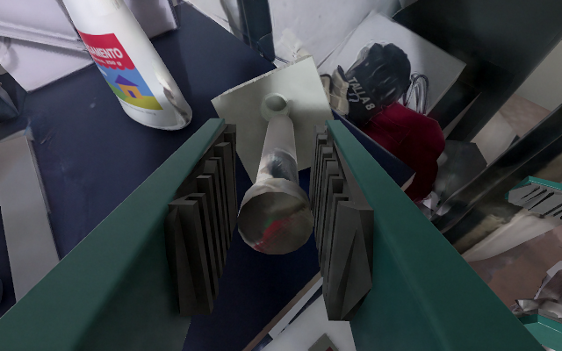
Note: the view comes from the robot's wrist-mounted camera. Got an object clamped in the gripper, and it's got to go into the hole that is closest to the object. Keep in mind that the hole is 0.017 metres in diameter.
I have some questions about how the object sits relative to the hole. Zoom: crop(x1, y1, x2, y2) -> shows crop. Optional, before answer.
crop(220, 80, 330, 190)
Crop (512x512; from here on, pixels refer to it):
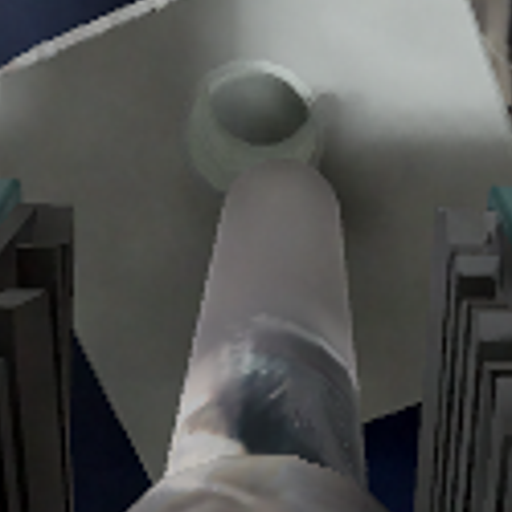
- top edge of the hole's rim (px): (250, 69)
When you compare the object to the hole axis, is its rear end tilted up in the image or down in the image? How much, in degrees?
down, 1 degree
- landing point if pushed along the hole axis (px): (281, 212)
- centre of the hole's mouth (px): (250, 135)
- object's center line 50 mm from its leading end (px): (274, 345)
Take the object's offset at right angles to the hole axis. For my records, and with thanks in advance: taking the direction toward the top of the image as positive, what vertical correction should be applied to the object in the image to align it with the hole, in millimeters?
+10.5 mm
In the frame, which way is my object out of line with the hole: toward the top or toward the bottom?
bottom
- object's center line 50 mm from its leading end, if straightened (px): (269, 334)
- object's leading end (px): (281, 215)
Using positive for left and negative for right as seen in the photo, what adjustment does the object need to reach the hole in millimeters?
+4.1 mm
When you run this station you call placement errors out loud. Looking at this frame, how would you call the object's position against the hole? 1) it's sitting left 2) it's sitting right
2
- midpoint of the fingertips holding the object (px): (254, 373)
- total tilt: 2 degrees
